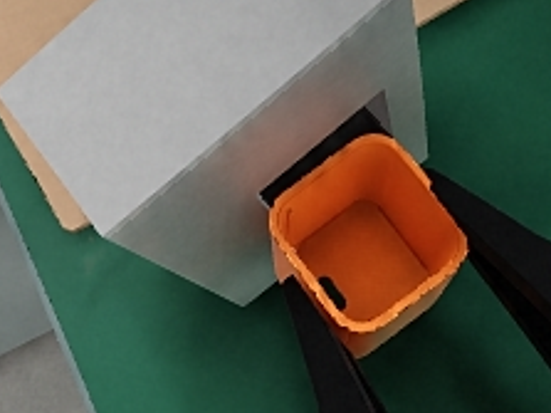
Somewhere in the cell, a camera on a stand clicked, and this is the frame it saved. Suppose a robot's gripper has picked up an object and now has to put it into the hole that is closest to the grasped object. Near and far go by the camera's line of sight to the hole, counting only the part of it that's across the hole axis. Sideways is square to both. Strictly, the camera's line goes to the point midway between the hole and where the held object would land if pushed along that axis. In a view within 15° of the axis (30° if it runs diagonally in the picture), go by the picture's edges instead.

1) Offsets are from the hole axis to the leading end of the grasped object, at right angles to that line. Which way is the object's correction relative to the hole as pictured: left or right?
Right

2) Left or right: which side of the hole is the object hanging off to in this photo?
left

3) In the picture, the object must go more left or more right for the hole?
More right
